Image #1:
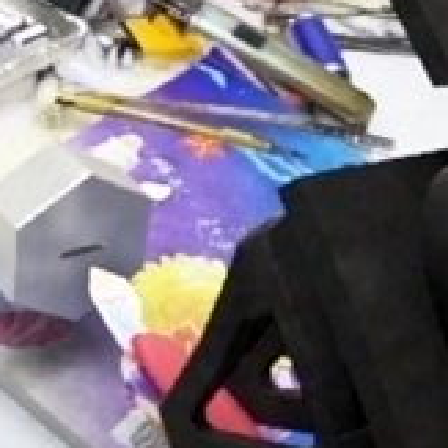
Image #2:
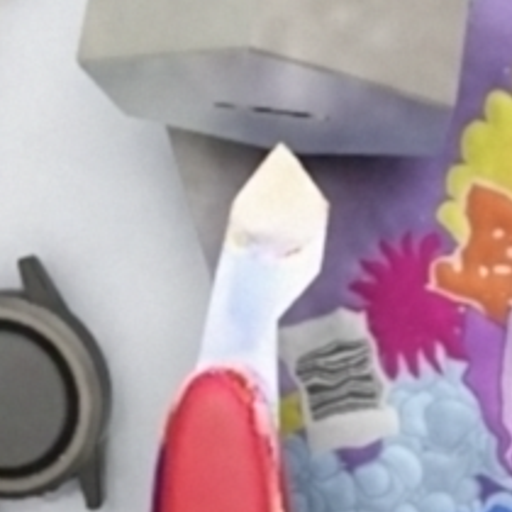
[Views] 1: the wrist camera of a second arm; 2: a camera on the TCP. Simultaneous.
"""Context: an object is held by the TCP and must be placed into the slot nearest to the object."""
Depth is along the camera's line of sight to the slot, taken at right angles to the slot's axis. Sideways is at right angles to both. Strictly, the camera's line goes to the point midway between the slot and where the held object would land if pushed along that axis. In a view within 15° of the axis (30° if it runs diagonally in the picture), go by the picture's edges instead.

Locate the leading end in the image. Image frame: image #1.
(91, 268)
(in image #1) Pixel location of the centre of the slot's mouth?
(83, 250)
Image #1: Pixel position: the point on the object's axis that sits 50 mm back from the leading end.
(186, 385)
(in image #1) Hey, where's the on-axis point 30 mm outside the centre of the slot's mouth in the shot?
(135, 306)
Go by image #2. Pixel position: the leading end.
(282, 143)
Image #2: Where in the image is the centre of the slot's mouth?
(270, 110)
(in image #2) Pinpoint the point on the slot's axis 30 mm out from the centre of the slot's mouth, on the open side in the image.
(235, 331)
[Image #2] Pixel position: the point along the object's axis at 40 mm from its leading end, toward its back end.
(263, 428)
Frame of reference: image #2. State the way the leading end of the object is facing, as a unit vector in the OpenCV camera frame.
[0.07, -0.96, -0.26]
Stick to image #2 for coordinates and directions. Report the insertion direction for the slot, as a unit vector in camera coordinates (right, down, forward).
[0.15, -0.98, -0.10]
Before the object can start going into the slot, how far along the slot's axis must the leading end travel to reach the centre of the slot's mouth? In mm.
3.1 mm
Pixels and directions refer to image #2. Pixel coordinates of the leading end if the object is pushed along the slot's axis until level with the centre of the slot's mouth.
(285, 121)
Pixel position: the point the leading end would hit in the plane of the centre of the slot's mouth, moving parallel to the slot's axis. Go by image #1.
(86, 263)
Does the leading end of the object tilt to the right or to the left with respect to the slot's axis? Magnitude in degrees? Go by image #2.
left, 5°
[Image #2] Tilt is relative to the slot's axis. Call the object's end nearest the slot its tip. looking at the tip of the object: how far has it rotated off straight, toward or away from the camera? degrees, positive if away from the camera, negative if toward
-9°
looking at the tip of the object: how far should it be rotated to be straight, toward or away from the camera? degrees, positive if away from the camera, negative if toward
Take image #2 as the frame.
+9°
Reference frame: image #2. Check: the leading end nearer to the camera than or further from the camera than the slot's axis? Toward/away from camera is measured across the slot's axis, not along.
further
